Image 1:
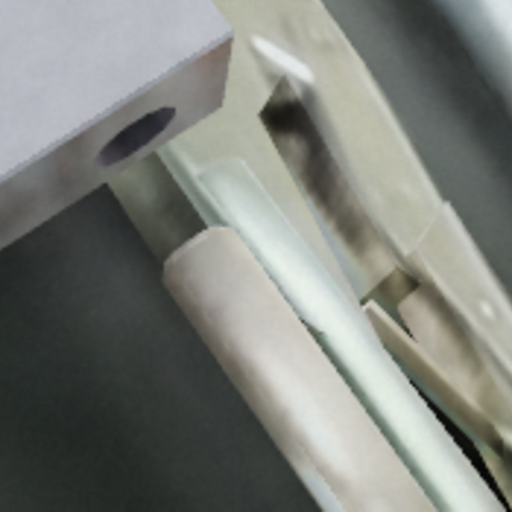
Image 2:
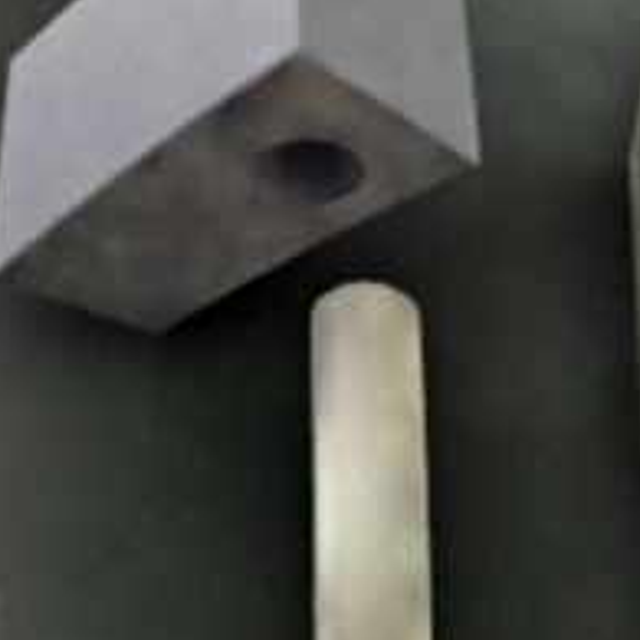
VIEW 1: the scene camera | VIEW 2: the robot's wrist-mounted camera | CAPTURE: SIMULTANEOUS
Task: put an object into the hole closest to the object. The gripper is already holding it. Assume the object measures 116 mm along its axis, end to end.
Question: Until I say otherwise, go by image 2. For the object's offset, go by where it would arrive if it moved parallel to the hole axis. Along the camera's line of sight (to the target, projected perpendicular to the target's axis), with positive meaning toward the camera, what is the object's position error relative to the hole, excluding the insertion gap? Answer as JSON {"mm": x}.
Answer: {"mm": -6}

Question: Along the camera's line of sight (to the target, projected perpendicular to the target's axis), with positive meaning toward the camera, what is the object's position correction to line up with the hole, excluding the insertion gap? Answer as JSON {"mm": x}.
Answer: {"mm": 6}

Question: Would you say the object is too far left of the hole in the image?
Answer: No
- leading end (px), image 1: (191, 245)
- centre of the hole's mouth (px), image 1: (135, 137)
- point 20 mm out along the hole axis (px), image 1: (238, 280)
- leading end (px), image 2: (364, 302)
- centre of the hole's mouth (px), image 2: (308, 172)
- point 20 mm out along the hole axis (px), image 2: (311, 337)
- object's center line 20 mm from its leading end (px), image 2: (370, 481)
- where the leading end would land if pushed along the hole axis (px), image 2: (360, 206)
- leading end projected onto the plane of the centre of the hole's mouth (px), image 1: (130, 160)

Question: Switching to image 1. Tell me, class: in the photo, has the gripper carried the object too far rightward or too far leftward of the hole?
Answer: It has carried it too far leftward.

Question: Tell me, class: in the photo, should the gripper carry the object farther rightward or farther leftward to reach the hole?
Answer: It should carry it farther rightward.
